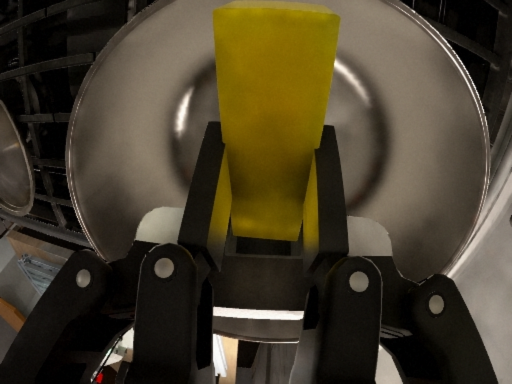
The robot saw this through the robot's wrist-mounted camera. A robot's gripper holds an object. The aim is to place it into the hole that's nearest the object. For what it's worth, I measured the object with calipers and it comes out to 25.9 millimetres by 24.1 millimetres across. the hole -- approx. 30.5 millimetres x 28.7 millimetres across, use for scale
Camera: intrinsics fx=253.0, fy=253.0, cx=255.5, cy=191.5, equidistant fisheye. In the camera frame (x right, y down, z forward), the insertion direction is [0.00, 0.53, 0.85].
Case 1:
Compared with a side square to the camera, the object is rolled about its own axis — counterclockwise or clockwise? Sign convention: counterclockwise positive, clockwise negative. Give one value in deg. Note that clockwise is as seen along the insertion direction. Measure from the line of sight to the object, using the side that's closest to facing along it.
-2
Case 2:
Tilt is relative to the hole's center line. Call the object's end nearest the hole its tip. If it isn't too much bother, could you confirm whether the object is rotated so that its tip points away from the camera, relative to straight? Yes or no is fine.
No
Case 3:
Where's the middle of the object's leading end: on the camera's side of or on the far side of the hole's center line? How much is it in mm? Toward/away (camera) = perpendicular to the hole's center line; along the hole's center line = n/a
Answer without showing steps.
2.0 mm to the far side
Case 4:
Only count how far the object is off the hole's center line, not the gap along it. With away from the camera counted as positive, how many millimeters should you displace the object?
-2.0 mm
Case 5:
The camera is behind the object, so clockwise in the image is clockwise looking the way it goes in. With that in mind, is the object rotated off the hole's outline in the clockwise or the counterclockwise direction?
It's rotated off in the clockwise direction.
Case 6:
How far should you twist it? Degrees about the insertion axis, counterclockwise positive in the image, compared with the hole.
+3
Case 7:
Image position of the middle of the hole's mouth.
(265, 223)
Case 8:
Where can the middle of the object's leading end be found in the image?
(267, 215)
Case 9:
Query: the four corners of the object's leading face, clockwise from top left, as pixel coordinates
(241, 192), (297, 196), (297, 242), (232, 236)
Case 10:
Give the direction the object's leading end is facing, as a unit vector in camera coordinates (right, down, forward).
[0.00, 0.68, 0.74]
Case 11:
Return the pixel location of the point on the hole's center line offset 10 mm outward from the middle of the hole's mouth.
(266, 213)
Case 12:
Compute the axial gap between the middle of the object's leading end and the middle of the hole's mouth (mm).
4.0
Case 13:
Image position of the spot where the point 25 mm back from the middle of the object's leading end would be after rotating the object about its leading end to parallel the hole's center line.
(270, 182)
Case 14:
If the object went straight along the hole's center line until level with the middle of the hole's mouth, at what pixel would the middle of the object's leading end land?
(266, 219)
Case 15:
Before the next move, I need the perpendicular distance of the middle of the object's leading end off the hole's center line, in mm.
2.0
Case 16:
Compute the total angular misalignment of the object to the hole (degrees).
10
